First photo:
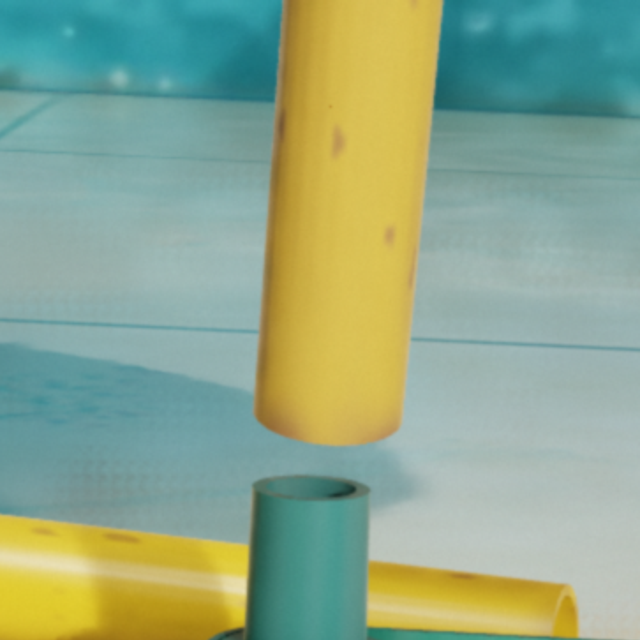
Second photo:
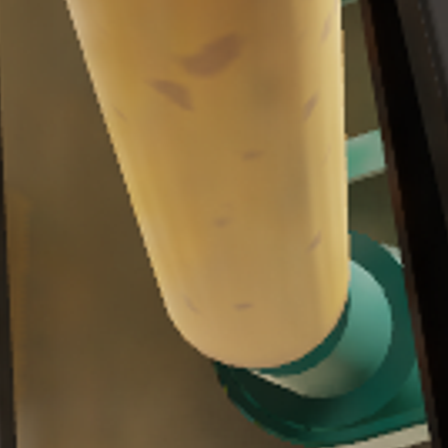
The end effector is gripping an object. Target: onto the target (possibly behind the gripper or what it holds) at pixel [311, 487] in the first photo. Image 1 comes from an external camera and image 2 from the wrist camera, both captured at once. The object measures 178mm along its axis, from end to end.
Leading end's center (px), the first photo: (327, 414)
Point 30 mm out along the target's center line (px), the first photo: (319, 260)
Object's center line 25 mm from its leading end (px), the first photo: (342, 234)
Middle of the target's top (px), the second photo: (278, 303)
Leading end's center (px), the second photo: (254, 275)
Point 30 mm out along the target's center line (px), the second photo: (208, 267)
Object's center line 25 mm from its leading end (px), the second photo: (243, 212)
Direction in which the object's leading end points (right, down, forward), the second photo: [0.14, 0.37, 0.92]
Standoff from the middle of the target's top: 9.9 mm
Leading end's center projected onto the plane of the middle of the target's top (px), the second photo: (275, 286)
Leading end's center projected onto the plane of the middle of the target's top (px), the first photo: (324, 488)
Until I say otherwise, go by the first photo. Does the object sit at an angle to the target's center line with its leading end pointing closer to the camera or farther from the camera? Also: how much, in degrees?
13 degrees farther
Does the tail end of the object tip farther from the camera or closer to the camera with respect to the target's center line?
Closer
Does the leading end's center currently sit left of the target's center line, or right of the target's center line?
Right
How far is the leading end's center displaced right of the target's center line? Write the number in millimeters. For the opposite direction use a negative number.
1.8
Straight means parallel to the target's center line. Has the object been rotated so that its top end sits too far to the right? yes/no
yes
